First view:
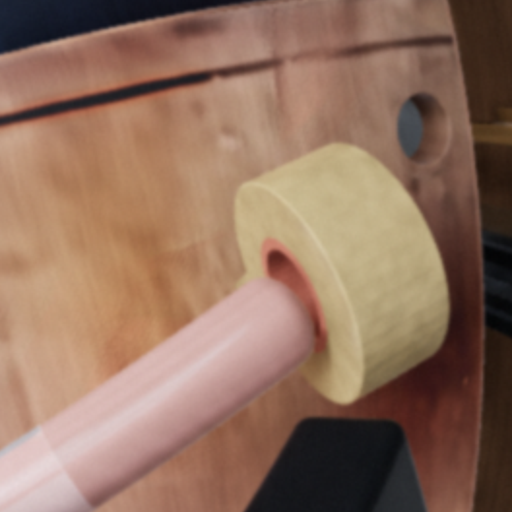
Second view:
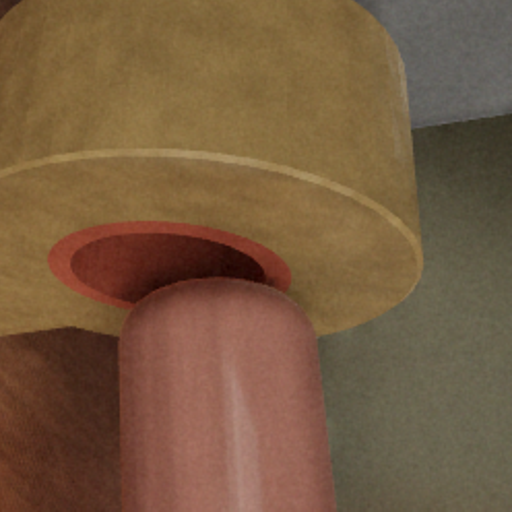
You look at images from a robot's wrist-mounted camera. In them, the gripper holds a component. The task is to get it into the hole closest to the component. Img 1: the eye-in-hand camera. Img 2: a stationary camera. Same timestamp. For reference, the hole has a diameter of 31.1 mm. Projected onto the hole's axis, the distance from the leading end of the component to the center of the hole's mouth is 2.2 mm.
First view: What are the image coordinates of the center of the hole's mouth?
(292, 295)
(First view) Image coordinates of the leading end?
(298, 305)
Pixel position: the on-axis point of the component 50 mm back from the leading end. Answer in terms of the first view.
(162, 404)
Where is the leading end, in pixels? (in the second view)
(210, 285)
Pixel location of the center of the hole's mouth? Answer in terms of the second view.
(165, 275)
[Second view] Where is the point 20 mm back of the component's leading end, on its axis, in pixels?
(219, 418)
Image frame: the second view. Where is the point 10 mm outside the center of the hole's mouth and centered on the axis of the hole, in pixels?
(161, 334)
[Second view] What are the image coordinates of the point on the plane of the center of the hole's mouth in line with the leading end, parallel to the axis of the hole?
(211, 271)
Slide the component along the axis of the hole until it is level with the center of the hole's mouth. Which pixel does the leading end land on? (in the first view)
(304, 302)
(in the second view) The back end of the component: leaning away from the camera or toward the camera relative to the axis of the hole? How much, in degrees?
away, 7°
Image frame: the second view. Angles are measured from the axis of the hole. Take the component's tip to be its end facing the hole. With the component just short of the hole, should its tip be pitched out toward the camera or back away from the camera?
Back away from the camera
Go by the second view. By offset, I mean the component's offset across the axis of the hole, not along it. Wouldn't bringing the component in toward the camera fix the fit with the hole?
No
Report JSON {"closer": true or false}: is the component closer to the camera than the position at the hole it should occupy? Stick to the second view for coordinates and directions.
{"closer": true}
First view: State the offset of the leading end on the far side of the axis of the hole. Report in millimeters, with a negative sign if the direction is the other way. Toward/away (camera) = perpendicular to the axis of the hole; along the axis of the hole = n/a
-6.9
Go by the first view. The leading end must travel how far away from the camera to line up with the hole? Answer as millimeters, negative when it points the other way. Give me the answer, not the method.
6.9
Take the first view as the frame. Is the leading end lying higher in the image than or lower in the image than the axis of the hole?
lower
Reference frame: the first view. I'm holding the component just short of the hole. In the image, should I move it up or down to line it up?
up
